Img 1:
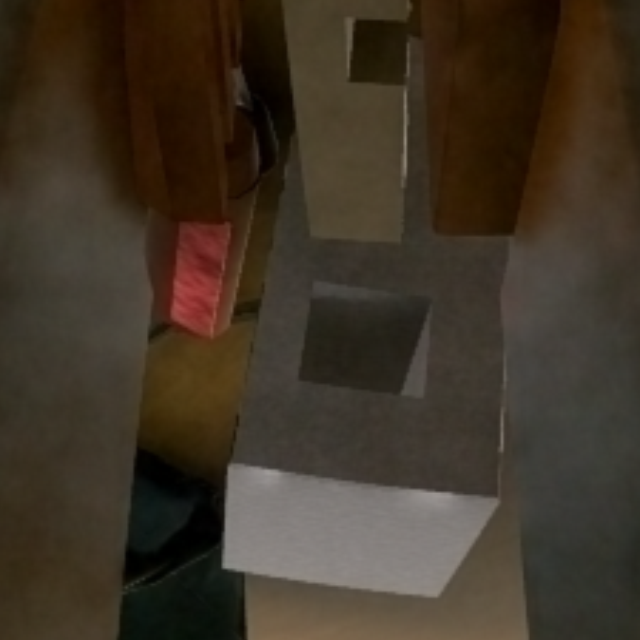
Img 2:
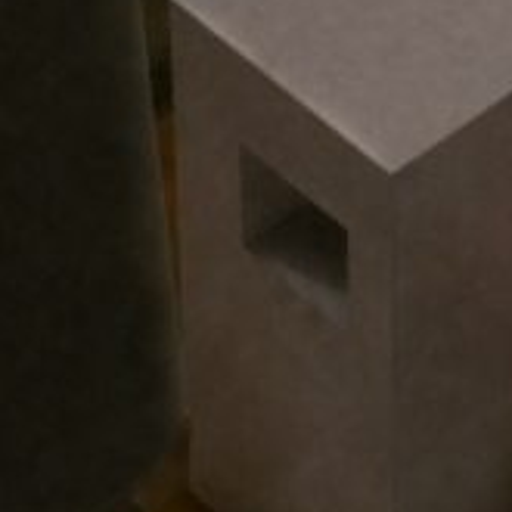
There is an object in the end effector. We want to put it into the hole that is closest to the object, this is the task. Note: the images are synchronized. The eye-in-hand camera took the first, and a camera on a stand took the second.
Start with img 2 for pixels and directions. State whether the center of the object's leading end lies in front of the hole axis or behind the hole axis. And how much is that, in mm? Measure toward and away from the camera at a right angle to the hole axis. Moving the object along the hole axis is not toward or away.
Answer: Behind, 2.7 mm
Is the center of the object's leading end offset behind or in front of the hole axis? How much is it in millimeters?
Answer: Behind, 2.7 mm
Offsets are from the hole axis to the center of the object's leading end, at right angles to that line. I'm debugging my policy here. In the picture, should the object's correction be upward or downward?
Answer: Upward
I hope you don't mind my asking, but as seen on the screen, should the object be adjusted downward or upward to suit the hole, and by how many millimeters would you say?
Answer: Upward, 6.2 mm
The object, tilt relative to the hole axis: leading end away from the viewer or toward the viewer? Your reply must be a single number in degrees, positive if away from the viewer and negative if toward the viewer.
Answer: 11
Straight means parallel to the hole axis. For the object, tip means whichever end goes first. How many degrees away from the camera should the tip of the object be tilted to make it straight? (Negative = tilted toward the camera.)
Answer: -11°
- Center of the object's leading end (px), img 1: (358, 202)
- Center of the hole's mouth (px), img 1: (367, 338)
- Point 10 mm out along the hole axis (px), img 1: (377, 298)
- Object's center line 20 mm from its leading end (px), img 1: (355, 110)
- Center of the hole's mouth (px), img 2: (294, 238)
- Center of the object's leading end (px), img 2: (150, 423)
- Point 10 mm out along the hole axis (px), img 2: (208, 296)
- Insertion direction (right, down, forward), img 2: [0.74, -0.51, 0.44]
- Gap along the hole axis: 20.1 mm
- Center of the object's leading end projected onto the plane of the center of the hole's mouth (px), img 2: (323, 304)
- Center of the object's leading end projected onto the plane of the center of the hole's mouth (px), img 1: (340, 292)
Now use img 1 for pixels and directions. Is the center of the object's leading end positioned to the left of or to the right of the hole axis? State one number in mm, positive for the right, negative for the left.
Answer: -4.1
